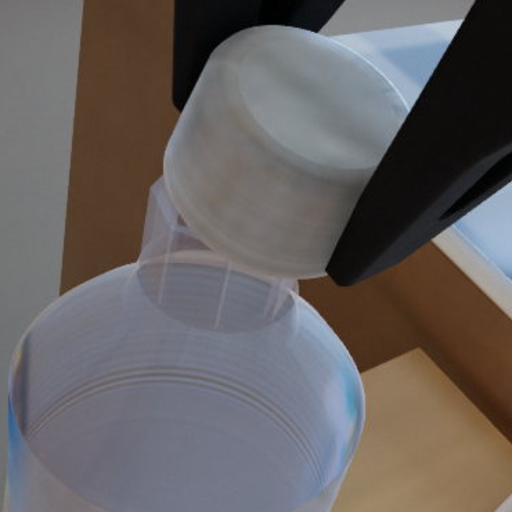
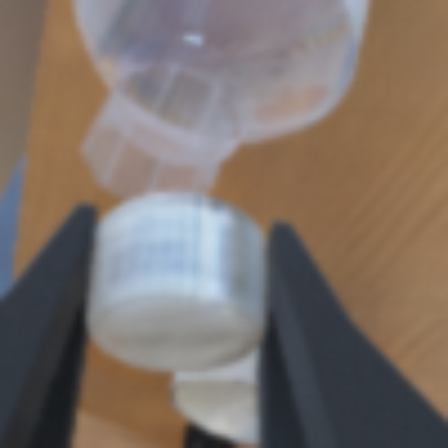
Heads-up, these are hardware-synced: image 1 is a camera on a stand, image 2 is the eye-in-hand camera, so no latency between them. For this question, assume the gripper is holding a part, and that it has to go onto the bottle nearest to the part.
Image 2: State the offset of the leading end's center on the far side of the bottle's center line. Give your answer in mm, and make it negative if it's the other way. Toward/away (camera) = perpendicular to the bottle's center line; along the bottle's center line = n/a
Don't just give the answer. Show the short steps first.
Image 2: leading end at (179, 237), bottle at (145, 169)
Image 1: leading end at (265, 199), bottle at (233, 200)
Let g be the gap along the axis, d the offset away from image 2's camera, and s the offset to the right in image 2
s ≈ 9.9 mm
In image 2 it looks 8.4 mm out along the axis: 0.8 g + 0.6 d - 0.02 s = 8.4
In image 1 it looks 1.1 mm out along the axis: 0.8 g - 0.39 d - 0.46 s = 1.1
Solving: g = 8.5 mm, d = 3.0 mm
=> 3.0
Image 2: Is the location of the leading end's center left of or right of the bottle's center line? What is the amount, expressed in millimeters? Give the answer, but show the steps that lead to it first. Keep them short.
Leading end at (179, 237), bottle at (145, 169)
Gap along the axis ≈ 8.5 mm
Pushed straight on, it lands at (193, 200)
Its miss has a component of 56.7 px right
Scale that way ≈ 5.73 px/mm
Offset = 56.7 / 5.73 = 9.9 mm
=> right, 9.9 mm
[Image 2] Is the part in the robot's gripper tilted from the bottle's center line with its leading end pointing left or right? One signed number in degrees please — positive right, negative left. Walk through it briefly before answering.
Leading end at (179, 237)
10 mm back along its center line: (177, 287)
If it were straight, that would be at (162, 285)
The difference has a component of 15.3 px right
At about 6.09 px/mm, that's 15.3 / 6.09 = 2.5 mm
Its rear end leans asin(2.5 / 10) = 14° that way, so its leading end points left
=> -14
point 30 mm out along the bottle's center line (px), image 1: (272, 19)
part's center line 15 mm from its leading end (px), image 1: (307, 125)
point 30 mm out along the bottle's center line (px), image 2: (84, 312)
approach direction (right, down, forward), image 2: [0.24, -0.78, 0.58]
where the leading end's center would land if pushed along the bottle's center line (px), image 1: (253, 246)
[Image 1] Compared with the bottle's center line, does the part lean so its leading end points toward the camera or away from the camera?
away
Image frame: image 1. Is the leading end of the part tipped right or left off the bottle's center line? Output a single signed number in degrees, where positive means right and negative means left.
-12
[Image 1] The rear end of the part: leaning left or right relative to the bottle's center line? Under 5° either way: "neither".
right
